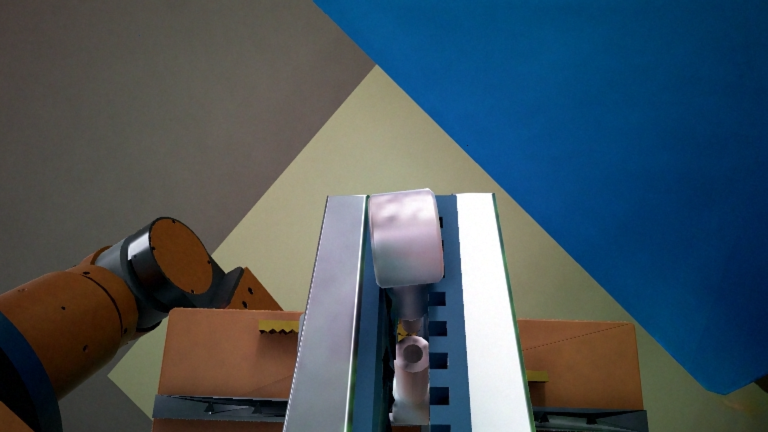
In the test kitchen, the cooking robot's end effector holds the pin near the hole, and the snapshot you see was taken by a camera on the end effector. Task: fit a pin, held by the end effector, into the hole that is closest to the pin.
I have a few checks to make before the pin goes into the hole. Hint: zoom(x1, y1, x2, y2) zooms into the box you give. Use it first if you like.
zoom(310, 220, 510, 420)
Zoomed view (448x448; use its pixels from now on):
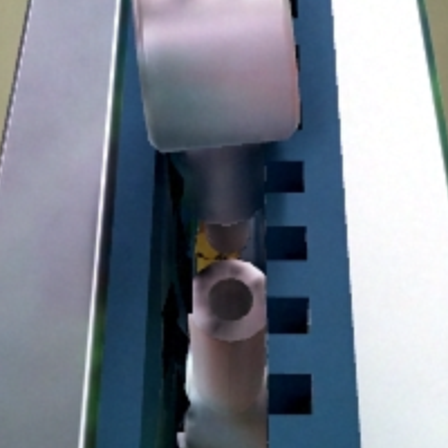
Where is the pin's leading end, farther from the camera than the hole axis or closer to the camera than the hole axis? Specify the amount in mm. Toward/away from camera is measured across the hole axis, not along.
4 mm farther
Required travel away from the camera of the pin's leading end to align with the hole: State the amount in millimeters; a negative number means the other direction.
-4
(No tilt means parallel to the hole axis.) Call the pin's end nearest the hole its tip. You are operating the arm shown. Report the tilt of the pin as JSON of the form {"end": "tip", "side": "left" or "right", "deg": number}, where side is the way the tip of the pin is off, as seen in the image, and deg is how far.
{"end": "tip", "side": "right", "deg": 3}
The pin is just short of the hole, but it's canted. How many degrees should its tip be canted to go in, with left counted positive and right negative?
+3°
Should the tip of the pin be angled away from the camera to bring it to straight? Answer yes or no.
no
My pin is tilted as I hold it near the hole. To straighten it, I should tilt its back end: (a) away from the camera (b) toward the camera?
a
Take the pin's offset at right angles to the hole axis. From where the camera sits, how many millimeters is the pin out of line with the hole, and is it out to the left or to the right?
1 mm, to the left
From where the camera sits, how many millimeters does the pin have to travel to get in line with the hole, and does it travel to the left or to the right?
1 mm, to the right
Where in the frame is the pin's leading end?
(227, 234)
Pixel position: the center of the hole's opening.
(230, 300)
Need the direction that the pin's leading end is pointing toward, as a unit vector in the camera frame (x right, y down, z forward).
[0.06, 0.41, 0.91]
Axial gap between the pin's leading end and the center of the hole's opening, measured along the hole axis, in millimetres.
3 mm
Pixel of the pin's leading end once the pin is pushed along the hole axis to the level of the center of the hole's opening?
(225, 249)
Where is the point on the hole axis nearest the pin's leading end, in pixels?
(232, 286)
